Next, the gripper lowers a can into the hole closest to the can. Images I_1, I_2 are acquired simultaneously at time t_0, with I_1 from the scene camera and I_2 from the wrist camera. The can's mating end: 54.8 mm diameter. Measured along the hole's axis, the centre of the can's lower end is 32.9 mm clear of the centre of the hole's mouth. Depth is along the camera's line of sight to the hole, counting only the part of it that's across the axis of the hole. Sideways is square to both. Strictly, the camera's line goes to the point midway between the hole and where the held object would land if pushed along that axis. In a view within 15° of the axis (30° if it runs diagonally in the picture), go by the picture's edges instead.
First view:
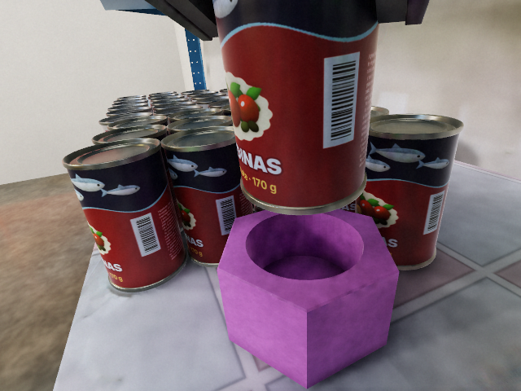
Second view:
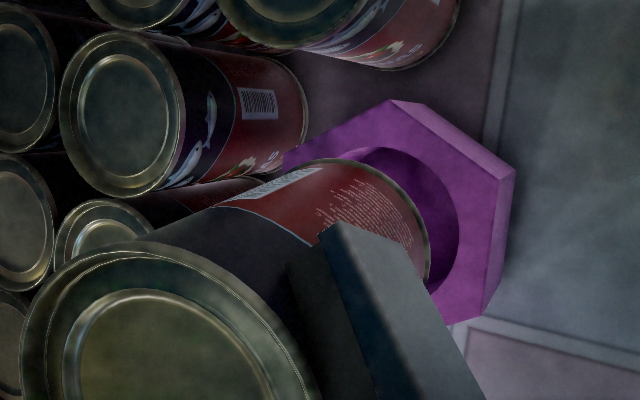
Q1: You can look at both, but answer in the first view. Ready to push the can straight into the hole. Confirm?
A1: Not yet. Swing the can's tail end 7 degrees to the far side, pivoting on its leading end. Then slide it straight in.
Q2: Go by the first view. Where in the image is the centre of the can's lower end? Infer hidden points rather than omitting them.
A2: x=301, y=179
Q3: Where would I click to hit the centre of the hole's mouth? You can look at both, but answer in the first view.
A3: x=302, y=239
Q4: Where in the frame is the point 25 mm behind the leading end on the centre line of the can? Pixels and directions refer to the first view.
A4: x=299, y=125
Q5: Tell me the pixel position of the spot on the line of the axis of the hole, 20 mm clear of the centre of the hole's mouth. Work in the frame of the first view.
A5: x=302, y=204
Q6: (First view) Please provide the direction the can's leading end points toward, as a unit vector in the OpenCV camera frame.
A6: [0.11, 0.84, 0.54]
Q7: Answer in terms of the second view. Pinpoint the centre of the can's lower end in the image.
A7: x=337, y=249
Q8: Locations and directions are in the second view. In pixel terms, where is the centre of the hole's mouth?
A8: x=375, y=229
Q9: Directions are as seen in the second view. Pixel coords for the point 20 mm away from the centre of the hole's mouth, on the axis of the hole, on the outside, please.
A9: x=353, y=240
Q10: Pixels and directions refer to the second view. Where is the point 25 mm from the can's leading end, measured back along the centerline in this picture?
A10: x=306, y=278
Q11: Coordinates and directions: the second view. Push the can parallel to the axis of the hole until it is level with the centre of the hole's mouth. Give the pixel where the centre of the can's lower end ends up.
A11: x=375, y=231
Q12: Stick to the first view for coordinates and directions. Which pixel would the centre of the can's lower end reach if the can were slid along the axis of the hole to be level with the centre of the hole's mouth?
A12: x=302, y=239
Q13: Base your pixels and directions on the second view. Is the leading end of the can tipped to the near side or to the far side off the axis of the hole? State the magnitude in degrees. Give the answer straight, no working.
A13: far side, 2 degrees
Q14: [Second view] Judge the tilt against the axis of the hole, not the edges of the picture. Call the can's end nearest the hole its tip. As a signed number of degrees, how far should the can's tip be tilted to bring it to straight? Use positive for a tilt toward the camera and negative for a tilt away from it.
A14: +2°
